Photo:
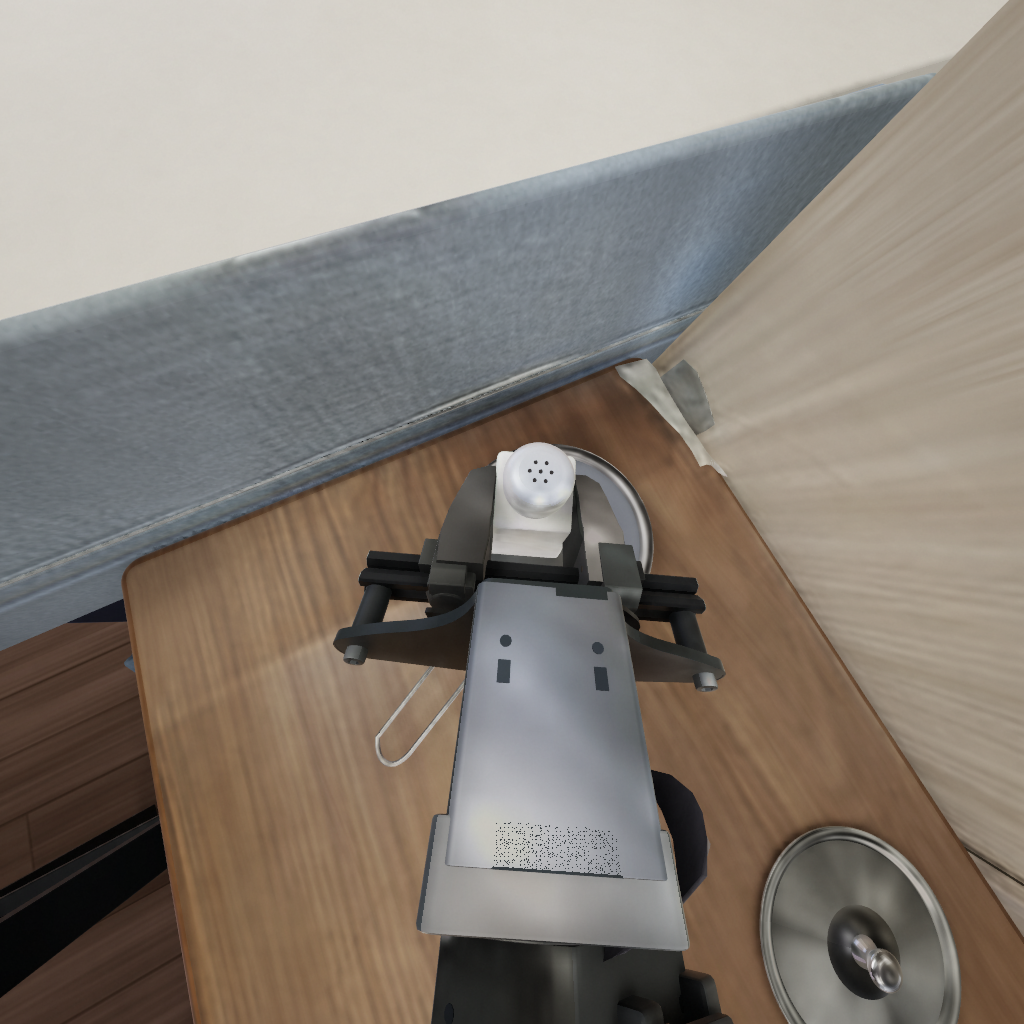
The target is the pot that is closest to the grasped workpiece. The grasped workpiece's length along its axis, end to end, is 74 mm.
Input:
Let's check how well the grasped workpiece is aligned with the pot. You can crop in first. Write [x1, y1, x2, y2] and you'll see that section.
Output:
[240, 400, 720, 880]
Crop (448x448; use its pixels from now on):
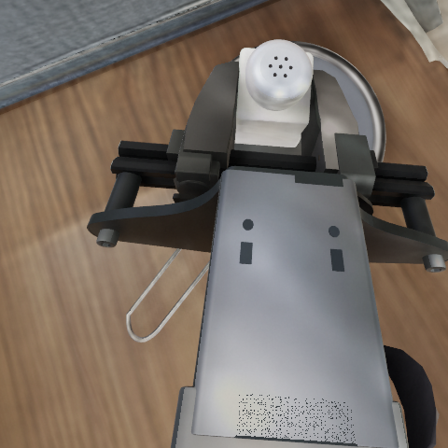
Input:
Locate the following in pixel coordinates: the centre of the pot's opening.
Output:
(293, 126)
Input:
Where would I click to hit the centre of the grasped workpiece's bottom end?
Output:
(266, 113)
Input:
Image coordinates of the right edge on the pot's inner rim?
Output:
(379, 126)
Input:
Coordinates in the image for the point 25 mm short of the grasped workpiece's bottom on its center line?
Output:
(269, 102)
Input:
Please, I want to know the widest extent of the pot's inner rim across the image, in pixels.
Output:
176
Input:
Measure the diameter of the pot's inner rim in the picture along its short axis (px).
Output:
168
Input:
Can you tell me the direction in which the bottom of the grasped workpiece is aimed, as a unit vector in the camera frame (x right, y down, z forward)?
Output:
[-0.02, 0.23, 0.97]
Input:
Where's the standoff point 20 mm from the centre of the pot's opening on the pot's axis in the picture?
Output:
(299, 117)
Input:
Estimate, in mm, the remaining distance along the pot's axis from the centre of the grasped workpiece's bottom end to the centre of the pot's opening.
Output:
3.7 mm
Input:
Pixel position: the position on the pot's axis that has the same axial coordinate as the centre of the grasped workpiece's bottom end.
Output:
(294, 124)
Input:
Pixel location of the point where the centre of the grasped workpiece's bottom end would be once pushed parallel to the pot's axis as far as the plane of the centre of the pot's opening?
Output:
(265, 115)
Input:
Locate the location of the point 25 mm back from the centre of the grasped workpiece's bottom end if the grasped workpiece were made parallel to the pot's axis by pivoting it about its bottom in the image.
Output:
(270, 100)
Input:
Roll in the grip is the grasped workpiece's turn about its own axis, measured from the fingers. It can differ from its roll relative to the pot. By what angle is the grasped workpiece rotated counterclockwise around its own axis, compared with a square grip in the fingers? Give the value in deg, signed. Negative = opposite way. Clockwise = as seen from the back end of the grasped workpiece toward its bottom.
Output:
0.4
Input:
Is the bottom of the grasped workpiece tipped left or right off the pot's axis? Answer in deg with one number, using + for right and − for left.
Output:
0.9
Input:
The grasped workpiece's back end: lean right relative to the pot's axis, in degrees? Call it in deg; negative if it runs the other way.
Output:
-0.9
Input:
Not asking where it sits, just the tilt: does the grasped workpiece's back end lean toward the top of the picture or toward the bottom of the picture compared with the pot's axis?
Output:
Down
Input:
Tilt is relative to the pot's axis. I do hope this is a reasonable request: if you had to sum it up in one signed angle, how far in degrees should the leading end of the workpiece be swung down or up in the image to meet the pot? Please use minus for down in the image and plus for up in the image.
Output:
-2.7°
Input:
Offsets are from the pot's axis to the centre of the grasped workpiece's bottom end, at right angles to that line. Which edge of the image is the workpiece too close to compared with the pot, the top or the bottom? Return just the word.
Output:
top
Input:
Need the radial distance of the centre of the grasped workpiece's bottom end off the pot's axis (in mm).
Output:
15.8
